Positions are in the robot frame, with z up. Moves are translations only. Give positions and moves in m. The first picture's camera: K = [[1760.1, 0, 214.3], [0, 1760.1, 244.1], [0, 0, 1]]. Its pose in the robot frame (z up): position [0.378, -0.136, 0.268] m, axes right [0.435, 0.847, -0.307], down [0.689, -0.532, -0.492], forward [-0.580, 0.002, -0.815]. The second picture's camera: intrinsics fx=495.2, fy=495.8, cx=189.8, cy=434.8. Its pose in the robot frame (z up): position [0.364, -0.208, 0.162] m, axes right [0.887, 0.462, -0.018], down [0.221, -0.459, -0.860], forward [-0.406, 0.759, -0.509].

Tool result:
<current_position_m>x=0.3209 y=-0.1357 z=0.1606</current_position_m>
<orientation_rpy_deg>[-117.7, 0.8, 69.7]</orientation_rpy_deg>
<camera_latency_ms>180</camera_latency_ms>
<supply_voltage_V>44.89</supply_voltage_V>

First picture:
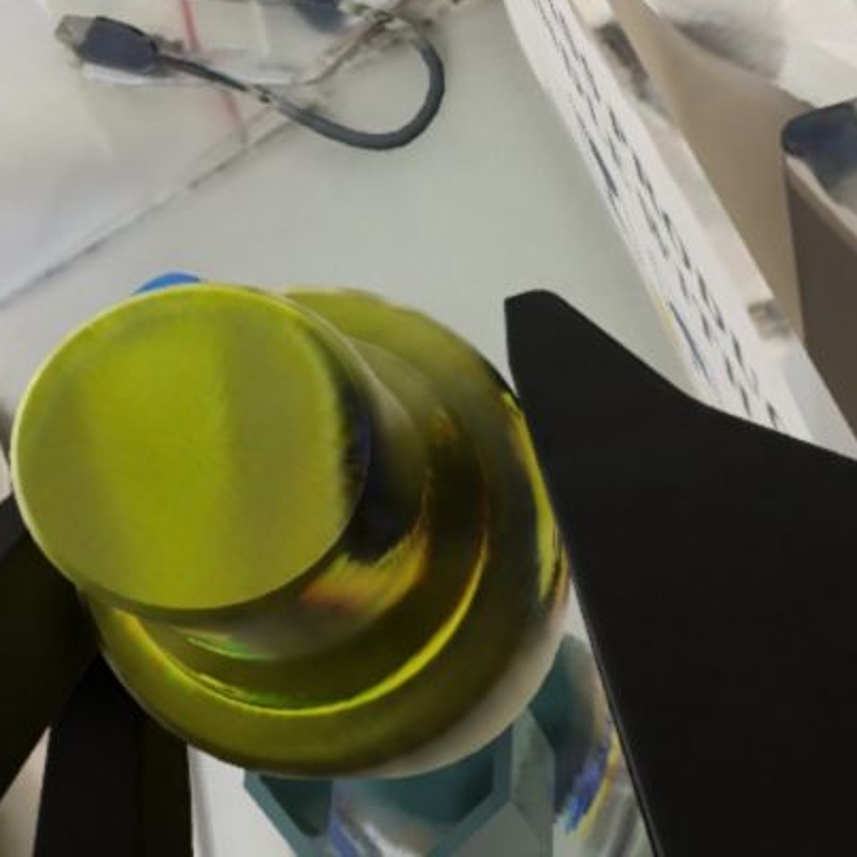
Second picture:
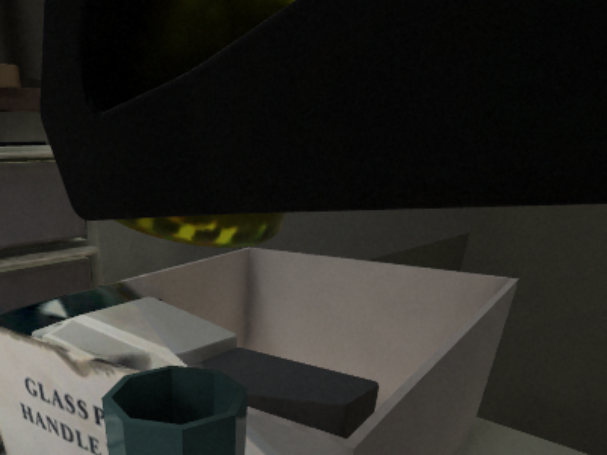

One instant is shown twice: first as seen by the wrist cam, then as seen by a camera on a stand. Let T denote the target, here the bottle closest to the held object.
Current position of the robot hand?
x=0.3209 y=-0.1357 z=0.1606

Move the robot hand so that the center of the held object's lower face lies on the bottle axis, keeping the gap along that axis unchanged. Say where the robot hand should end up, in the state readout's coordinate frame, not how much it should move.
x=0.3225 y=-0.1427 z=0.1606
